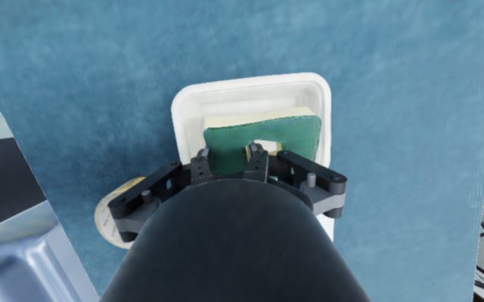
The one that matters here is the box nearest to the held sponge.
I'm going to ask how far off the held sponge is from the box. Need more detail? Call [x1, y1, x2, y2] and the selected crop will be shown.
[60, 2, 360, 302]
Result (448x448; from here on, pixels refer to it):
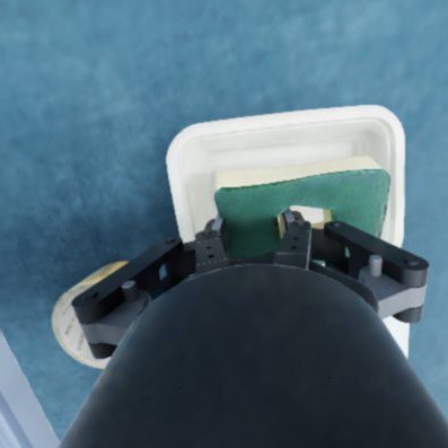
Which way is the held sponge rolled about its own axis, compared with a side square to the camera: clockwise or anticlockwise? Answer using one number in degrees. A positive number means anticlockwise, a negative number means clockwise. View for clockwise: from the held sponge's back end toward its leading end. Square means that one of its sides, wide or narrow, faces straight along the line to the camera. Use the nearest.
-13
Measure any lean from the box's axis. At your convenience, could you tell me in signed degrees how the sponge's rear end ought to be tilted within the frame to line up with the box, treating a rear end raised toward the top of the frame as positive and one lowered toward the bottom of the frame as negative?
+19°
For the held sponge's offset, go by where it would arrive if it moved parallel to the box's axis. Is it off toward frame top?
No
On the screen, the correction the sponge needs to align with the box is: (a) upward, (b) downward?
(a) upward
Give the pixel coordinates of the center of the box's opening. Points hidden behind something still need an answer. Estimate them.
[290, 198]
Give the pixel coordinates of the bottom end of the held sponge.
[294, 208]
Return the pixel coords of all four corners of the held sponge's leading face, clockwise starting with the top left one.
[211, 170], [373, 153], [361, 239], [228, 254]
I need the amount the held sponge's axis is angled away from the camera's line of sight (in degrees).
32 deg
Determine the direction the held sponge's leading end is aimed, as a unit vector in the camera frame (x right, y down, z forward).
[-0.08, -0.54, 0.84]
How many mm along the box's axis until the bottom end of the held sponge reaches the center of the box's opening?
Can't tell exactly from nearly end-on: probably 1 to 24 mm. A side view would help.
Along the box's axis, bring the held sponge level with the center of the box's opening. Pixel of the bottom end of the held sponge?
[292, 205]
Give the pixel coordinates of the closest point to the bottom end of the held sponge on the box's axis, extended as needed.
[292, 200]
